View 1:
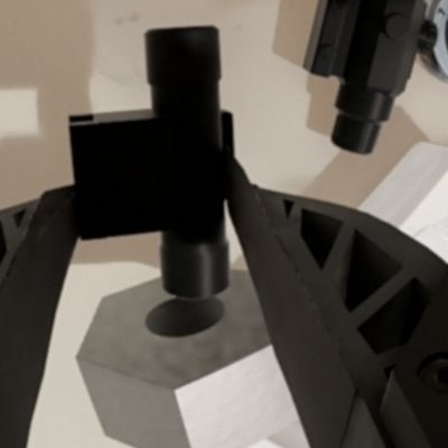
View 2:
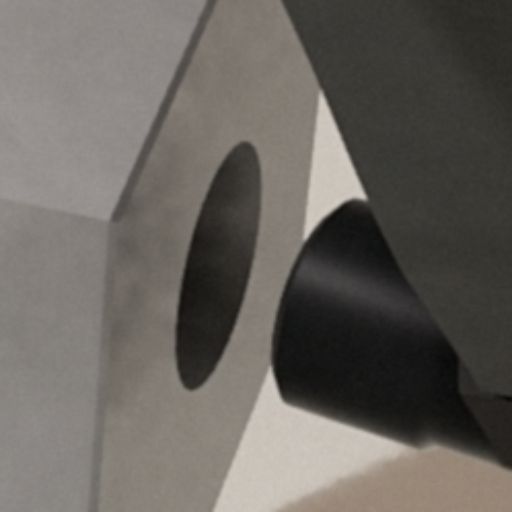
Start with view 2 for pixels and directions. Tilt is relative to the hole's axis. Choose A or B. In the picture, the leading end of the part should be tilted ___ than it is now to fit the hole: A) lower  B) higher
A
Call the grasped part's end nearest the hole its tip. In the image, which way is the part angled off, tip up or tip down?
Tip up
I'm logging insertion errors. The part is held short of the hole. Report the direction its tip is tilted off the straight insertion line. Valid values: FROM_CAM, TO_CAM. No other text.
FROM_CAM
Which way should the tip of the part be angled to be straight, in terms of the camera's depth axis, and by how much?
Toward the camera, 6°
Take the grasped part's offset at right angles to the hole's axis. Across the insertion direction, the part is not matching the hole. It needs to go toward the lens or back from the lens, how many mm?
Back from the lens, 5.0 mm.
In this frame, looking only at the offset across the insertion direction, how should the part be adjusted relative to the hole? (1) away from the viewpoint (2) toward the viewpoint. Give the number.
1
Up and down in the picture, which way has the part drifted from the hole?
Down
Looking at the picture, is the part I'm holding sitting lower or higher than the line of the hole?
lower
